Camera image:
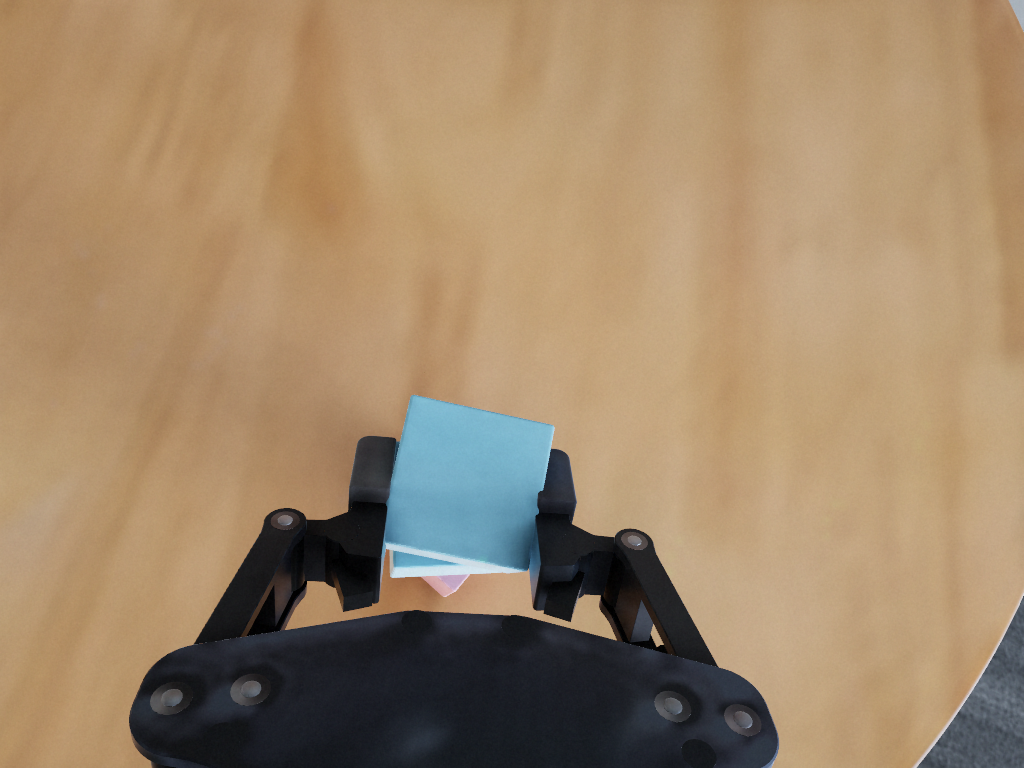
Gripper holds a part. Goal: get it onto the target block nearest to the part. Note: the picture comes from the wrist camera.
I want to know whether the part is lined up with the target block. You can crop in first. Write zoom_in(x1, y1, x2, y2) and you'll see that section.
zoom_in(340, 360, 600, 620)
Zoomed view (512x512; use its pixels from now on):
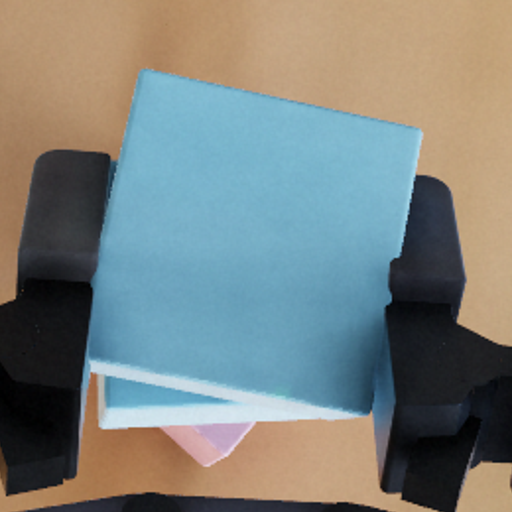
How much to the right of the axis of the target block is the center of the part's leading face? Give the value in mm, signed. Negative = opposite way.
0
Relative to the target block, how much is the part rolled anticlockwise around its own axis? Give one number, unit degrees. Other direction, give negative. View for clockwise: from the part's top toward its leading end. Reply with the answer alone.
-14
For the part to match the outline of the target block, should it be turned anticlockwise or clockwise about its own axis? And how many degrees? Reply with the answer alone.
anticlockwise, 14°
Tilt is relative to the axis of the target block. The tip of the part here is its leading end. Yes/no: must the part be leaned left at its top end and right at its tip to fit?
no
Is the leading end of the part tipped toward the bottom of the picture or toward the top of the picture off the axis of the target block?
up
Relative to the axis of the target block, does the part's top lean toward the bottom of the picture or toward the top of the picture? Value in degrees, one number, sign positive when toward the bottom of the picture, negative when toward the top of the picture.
4
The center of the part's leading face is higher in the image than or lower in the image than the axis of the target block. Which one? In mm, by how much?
0 mm
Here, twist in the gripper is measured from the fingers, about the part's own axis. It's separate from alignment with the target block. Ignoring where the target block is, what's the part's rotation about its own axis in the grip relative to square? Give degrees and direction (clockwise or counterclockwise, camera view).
8° clockwise
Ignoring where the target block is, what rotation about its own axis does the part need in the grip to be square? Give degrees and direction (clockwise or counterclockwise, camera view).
8° counterclockwise
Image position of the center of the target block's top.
[229, 278]
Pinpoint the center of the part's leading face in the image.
[234, 269]
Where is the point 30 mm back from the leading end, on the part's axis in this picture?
[253, 239]
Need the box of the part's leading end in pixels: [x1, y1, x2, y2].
[80, 120, 381, 421]
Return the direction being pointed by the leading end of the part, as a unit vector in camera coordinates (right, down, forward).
[-0.13, 0.23, 0.96]
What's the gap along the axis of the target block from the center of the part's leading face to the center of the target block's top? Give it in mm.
Unclear when looking along the axis: probably 1 to 22 mm. A side view would settle it.
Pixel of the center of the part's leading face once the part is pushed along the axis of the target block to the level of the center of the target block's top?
[230, 275]
